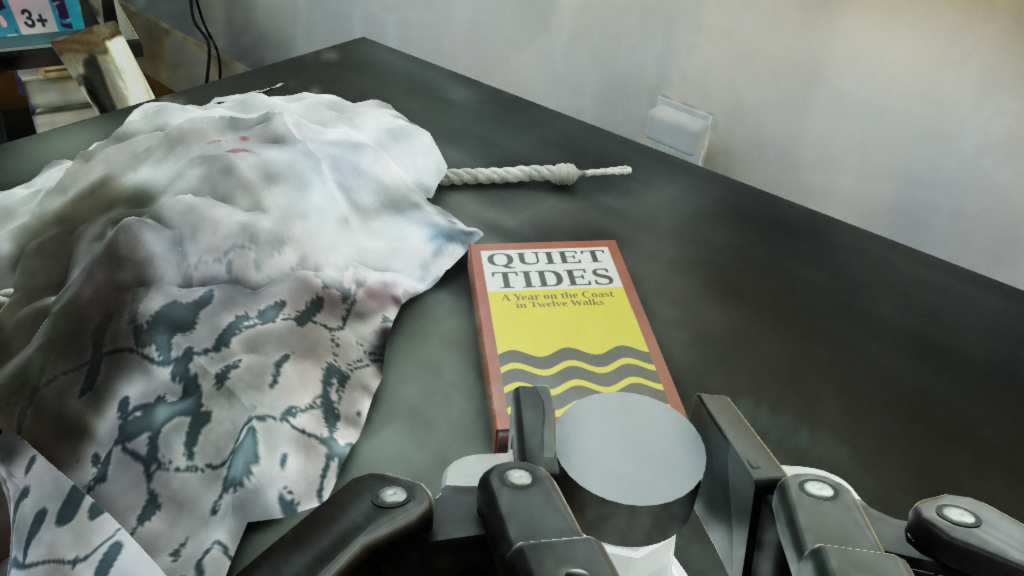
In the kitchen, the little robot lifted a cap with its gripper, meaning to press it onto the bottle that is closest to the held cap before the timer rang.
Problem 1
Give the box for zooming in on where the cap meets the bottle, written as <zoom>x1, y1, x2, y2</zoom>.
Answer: <zoom>550, 376, 750, 576</zoom>
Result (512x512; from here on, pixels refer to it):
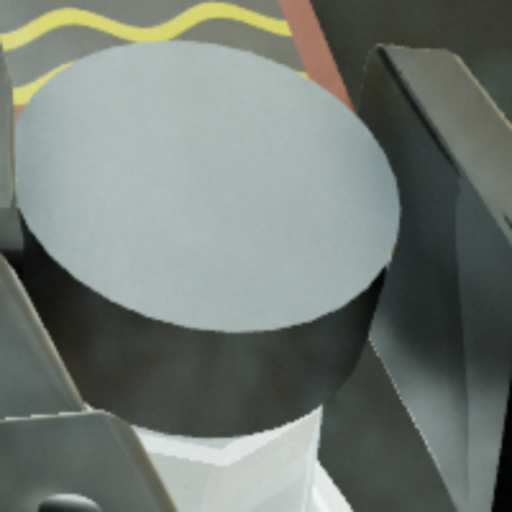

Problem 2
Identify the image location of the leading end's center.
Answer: [180, 280]

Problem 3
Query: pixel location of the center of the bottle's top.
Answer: [174, 331]

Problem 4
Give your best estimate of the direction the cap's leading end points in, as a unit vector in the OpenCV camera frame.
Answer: [-0.06, 0.81, 0.58]

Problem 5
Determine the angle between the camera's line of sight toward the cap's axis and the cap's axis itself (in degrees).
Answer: 41.9 degrees

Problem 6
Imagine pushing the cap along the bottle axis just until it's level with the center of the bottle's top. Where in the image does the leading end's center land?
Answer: [177, 296]

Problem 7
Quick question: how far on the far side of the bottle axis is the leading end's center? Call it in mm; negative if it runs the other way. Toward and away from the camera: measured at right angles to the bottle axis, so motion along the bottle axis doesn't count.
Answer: 4

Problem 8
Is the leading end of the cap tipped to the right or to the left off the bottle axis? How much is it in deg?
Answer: right, 0.8 degrees
